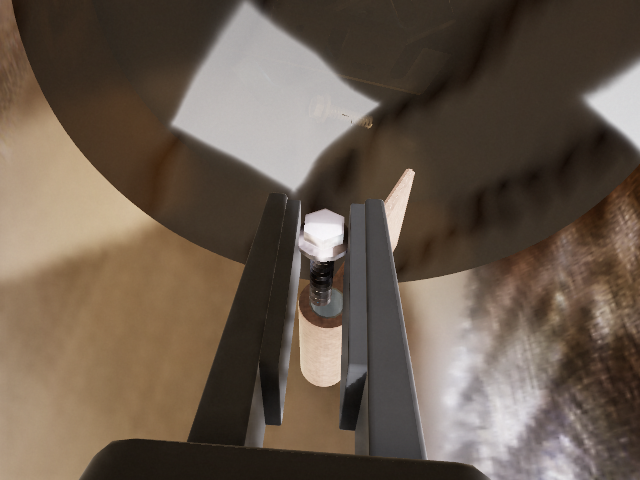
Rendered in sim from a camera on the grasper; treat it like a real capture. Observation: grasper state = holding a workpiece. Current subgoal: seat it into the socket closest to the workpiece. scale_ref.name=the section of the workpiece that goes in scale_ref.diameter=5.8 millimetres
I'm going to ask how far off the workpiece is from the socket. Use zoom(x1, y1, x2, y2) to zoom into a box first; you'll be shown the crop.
zoom(250, 190, 370, 310)
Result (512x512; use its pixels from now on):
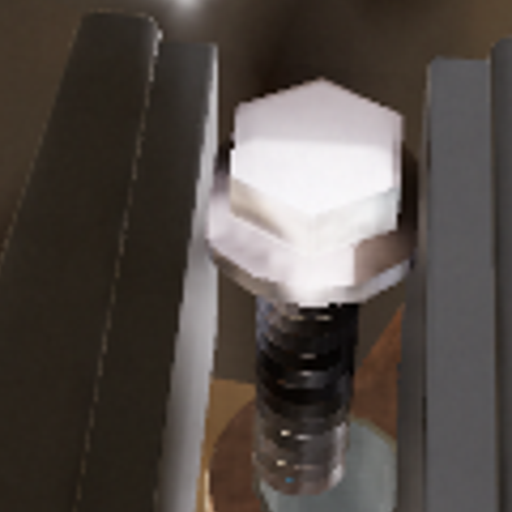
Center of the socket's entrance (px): [331, 478]
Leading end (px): [299, 465]
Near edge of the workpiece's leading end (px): [297, 504]
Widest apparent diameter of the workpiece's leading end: 94 px
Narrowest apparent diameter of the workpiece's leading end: 76 px
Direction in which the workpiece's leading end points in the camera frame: [-0.03, 0.68, 0.73]
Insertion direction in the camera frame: [-0.02, 0.61, 0.79]
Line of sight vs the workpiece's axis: 36°
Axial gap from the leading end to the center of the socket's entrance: 2.3 mm
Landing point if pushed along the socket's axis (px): [298, 484]
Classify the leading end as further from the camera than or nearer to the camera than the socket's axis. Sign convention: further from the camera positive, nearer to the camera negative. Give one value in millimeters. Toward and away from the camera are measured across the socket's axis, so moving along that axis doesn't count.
-0.5
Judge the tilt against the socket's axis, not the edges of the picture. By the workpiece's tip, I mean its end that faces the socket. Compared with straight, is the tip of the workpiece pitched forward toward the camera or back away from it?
The tip is pitched forward toward the camera.
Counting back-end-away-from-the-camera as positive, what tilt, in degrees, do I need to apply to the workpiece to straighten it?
-5 degrees
